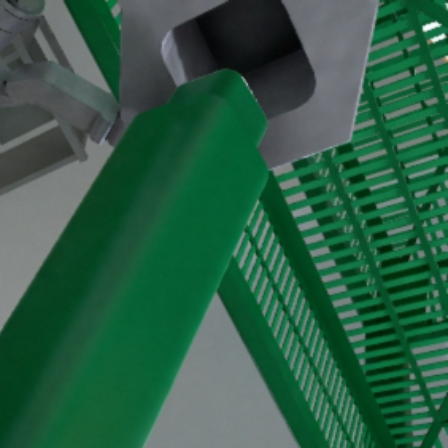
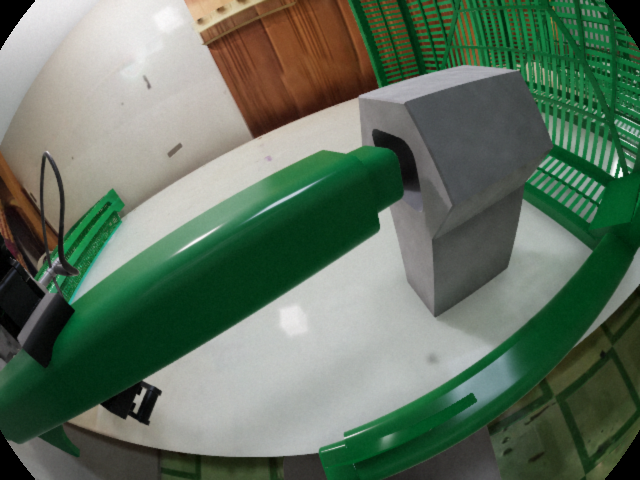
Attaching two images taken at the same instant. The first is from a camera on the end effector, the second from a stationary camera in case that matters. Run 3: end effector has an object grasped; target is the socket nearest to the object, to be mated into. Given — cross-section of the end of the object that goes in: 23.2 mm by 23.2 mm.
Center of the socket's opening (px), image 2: (396, 169)
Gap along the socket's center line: 7 mm
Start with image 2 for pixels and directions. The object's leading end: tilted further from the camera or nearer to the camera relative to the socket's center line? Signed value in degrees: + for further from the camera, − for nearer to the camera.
16
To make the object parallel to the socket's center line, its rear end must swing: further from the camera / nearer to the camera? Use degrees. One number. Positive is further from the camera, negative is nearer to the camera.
16
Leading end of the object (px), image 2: (383, 170)
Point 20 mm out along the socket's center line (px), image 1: (225, 111)
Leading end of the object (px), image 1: (221, 107)
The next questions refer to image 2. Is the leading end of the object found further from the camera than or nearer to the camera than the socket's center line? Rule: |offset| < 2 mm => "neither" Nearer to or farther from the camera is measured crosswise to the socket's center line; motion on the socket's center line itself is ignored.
Nearer
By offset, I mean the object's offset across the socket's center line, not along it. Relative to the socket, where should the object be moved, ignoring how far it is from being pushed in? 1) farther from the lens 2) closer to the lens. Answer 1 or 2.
1
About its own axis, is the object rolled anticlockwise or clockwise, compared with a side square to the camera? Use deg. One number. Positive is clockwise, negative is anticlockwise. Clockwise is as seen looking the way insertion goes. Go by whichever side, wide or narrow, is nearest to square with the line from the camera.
28
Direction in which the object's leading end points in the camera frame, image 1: [0.44, -0.73, 0.53]
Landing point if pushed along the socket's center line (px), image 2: (401, 162)
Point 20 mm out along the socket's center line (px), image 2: (343, 194)
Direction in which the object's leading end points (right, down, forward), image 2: [0.82, -0.51, 0.27]
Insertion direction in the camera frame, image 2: [0.89, -0.45, 0.00]
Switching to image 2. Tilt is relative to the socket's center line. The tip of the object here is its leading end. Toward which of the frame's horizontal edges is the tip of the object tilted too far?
Toward the top edge
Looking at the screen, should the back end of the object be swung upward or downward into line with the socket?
upward
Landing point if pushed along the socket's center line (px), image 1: (225, 93)
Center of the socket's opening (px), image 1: (237, 67)
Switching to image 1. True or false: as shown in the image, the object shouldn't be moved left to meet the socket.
True
